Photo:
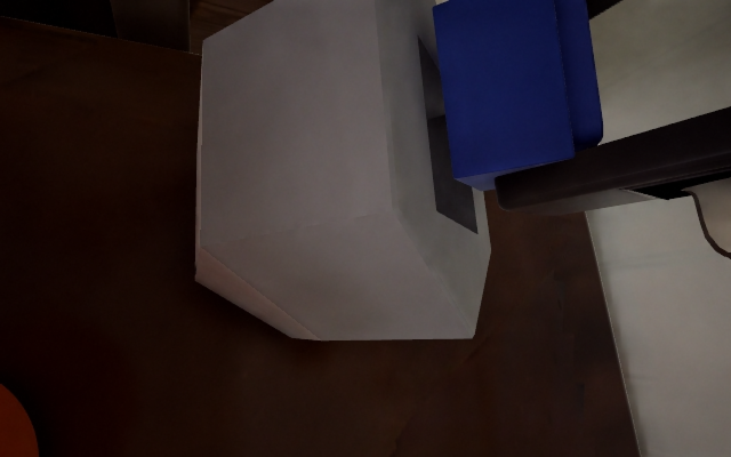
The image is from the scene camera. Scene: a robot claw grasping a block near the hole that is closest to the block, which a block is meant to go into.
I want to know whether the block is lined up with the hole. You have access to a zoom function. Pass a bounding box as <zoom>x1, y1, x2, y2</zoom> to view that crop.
<zoom>300, 0, 710, 410</zoom>
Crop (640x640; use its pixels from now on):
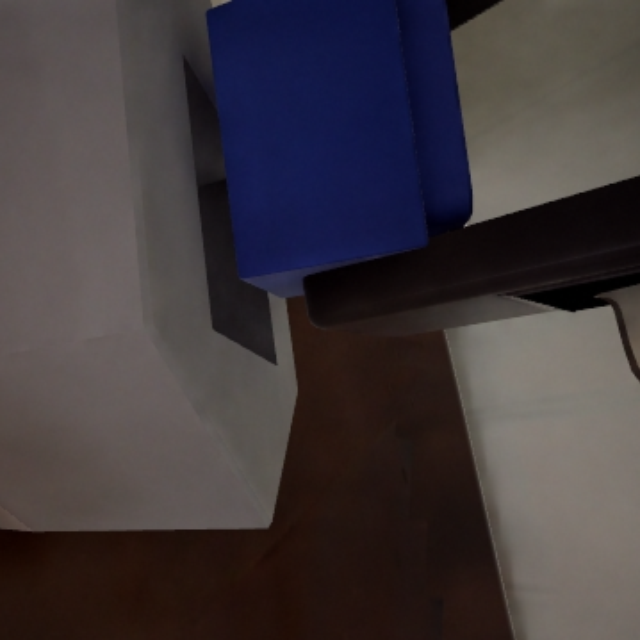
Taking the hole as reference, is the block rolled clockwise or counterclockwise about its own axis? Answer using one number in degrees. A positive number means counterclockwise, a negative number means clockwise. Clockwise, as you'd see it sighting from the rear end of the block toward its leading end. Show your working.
Across its leading end, its midline runs from [234, 68] to [262, 291]
Matched to the hole, that would run from [238, 77] to [259, 288]
So it's rolled about 9° counterclockwise
So: 9
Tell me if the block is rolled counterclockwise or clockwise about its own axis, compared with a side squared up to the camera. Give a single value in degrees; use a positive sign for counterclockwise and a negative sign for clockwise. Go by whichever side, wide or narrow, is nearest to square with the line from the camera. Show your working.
Across its leading end, its midline runs from [234, 68] to [262, 291]
Square to the camera, that would run from [227, 58] to [267, 289]
So it's rolled about 17° clockwise
So: -17
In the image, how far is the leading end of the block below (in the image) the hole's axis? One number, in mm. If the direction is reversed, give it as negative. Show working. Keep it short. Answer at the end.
Leading end at [248, 179], hole at [236, 232]
Gap along the axis ≈ 2.8 mm
Pushed straight in, it lands at [229, 184]
Its miss has a component of 47.9 px toward the top of the picture
Scale that way ≈ 7.22 px/mm
Offset = 47.9 / 7.22 = 6.6 mm
So: -6.6
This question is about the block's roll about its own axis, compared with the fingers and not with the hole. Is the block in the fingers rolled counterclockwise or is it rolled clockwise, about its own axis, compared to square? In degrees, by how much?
7° counterclockwise
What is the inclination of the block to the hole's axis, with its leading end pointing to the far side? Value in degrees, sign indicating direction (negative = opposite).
-1
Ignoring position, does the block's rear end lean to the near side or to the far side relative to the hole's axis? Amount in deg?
1° to the far side
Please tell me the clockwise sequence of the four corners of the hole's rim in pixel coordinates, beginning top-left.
[182, 52], [252, 170], [277, 366], [212, 329]
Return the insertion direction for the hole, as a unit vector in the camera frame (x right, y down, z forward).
[-0.88, 0.15, 0.45]
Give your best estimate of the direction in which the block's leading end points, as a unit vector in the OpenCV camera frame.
[-0.90, 0.12, 0.43]
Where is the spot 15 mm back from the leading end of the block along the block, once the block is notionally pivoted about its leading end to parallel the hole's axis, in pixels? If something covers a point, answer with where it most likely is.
[365, 145]
